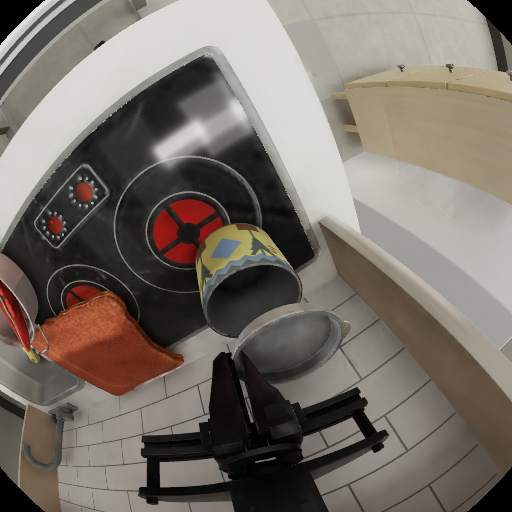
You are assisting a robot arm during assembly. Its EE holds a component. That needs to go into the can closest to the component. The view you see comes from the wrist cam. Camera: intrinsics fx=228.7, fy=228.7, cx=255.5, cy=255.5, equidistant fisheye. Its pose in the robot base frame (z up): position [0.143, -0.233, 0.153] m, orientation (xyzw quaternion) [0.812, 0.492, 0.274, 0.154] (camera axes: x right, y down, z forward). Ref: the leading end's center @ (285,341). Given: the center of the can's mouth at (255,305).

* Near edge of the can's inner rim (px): (238,271)
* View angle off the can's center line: 48 degrees
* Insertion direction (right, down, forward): [-0.29, -0.52, 0.80]
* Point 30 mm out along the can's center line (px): (272,344)
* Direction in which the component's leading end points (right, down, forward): [-0.24, -0.47, 0.85]
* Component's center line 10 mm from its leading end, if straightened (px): (292,355)
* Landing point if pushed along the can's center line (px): (270,310)

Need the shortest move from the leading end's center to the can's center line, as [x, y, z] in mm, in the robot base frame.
[-10.3, -6.3, 0.0]

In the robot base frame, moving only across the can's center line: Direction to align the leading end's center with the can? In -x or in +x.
-x

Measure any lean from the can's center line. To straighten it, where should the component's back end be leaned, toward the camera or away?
It should be leaned away from the camera.

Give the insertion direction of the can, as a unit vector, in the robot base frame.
[0.00, 0.00, -1.00]

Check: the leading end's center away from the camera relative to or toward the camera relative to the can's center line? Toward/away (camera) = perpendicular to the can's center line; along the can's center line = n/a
Away
